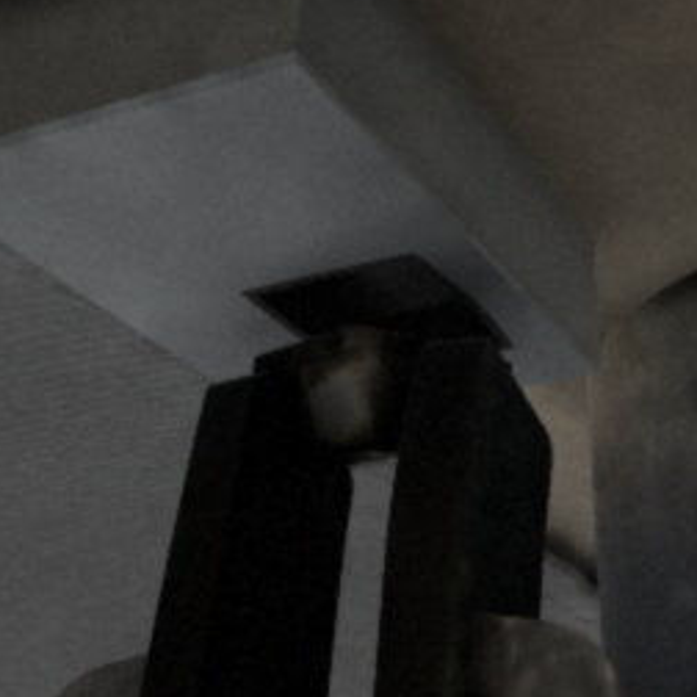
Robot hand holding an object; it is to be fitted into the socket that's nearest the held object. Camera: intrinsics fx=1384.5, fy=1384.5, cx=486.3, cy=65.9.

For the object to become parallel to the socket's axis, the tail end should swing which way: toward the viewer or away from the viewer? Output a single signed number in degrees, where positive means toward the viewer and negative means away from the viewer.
9

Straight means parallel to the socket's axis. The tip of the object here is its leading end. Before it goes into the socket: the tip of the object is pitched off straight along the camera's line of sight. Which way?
Toward the lens

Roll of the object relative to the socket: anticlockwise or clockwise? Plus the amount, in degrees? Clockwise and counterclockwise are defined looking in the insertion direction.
22° anticlockwise

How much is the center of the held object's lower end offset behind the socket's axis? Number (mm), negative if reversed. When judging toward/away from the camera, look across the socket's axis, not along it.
-3.5

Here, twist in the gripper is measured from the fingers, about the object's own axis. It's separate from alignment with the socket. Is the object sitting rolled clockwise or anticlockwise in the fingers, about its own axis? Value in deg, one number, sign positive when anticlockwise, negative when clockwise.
27

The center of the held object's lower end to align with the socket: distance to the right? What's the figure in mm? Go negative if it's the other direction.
-0.1
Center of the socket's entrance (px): [386, 320]
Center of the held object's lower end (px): [386, 358]
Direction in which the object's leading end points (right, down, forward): [0.01, -0.89, 0.45]
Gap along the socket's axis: 5.9 mm
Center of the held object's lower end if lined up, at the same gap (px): [384, 372]
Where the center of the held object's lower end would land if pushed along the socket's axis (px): [388, 306]
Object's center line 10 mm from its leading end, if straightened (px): [383, 454]
